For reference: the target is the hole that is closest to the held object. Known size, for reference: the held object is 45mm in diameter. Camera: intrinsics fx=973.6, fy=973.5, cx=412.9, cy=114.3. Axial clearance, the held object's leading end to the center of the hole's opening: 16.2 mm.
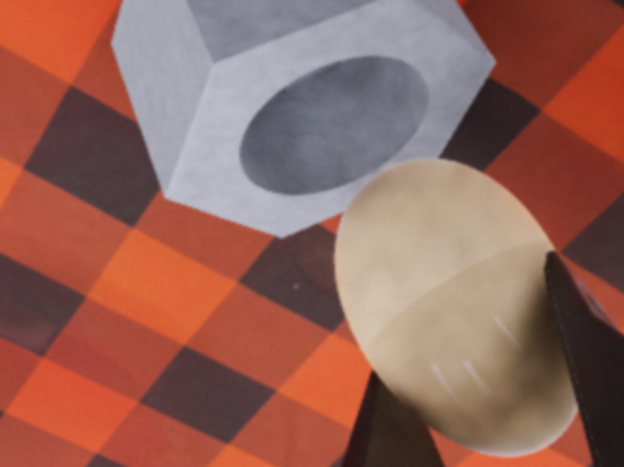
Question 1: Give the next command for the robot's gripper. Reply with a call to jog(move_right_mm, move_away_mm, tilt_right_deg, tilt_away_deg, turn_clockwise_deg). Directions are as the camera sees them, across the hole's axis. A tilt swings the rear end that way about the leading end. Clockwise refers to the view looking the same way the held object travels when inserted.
jog(-4.2, -0.3, -5, -14, 0)
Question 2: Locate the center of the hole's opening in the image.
(337, 129)
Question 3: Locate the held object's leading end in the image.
(381, 176)
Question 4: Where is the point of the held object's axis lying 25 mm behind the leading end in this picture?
(441, 272)
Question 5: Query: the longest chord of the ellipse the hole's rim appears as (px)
203
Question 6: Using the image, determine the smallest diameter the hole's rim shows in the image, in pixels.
117
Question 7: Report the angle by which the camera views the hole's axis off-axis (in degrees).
54.9
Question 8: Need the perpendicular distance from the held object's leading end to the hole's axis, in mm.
4.2
